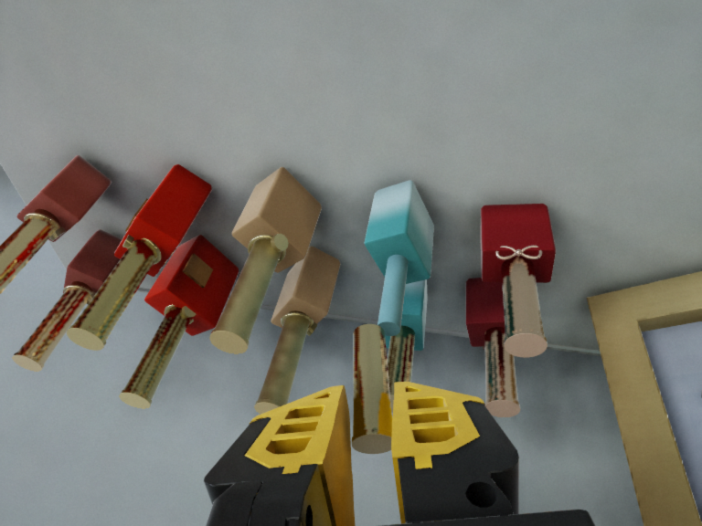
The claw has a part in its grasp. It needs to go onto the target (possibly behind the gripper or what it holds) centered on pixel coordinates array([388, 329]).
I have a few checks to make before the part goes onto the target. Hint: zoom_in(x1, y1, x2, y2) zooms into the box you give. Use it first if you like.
zoom_in(310, 290, 420, 400)
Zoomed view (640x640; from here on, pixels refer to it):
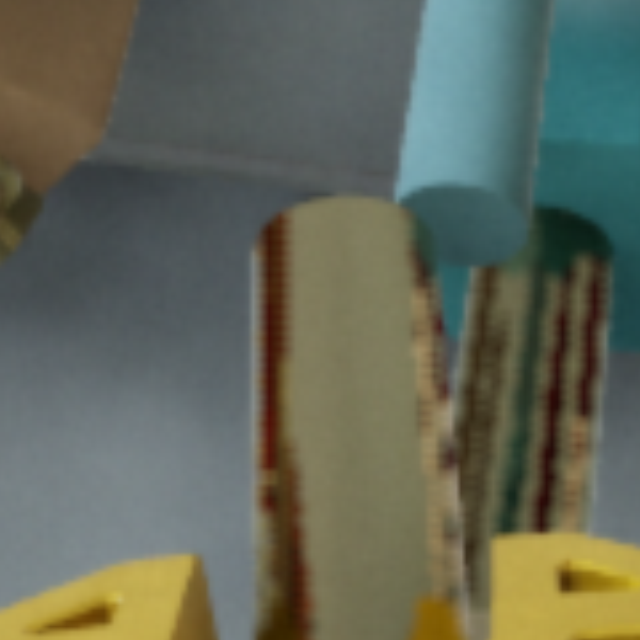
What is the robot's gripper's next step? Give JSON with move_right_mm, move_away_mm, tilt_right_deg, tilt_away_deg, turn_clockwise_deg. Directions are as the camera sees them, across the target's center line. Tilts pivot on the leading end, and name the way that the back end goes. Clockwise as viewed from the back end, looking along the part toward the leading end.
{"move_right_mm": 7.3, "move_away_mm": -0.9, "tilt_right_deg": -10, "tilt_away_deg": 2, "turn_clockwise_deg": 0}
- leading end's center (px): (344, 253)
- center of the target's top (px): (459, 225)
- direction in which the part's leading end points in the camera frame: [-0.01, -0.71, 0.71]
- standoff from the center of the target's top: 3.1 mm
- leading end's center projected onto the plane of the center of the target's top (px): (351, 215)
